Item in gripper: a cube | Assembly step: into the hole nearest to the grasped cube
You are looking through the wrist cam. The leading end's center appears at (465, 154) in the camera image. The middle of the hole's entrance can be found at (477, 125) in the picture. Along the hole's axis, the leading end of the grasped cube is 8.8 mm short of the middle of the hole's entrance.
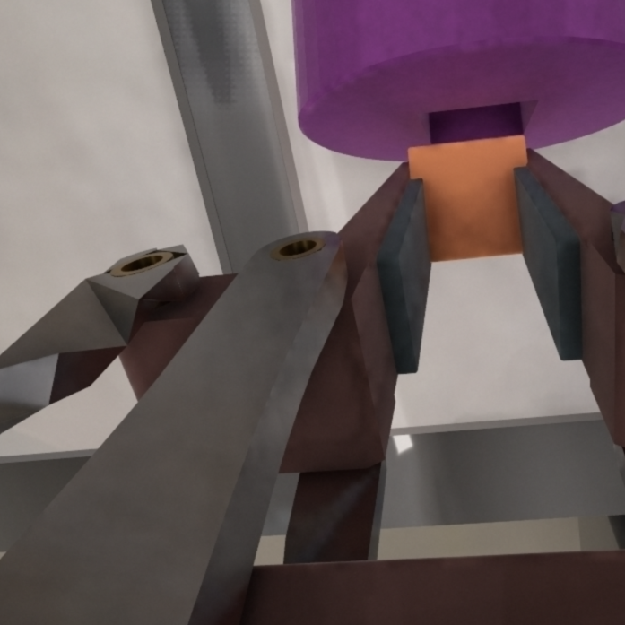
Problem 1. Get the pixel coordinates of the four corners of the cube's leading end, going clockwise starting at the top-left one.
(407, 147), (524, 134), (510, 159), (420, 169)
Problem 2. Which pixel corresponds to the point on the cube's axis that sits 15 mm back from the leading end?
(471, 209)
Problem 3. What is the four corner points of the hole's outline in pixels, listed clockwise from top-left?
(417, 114), (538, 99), (523, 134), (431, 144)
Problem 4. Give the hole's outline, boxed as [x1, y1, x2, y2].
[417, 99, 538, 144]
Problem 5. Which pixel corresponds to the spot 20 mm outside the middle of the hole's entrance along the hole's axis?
(484, 195)
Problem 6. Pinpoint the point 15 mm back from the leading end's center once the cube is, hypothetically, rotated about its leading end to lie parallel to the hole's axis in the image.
(470, 209)
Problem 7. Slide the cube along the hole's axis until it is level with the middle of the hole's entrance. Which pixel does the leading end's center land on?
(462, 122)
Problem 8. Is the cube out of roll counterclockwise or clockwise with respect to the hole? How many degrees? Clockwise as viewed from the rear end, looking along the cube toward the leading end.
2° clockwise
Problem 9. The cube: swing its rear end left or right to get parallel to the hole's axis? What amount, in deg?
0°
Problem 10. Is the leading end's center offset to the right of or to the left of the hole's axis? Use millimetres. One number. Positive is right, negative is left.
-4.0
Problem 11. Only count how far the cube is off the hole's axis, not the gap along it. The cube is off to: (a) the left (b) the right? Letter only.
a
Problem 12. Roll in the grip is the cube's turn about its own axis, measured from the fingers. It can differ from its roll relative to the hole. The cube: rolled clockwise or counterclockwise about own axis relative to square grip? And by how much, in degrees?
2° clockwise
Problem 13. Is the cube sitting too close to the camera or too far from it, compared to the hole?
Too close
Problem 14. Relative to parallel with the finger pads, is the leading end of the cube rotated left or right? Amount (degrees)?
0°
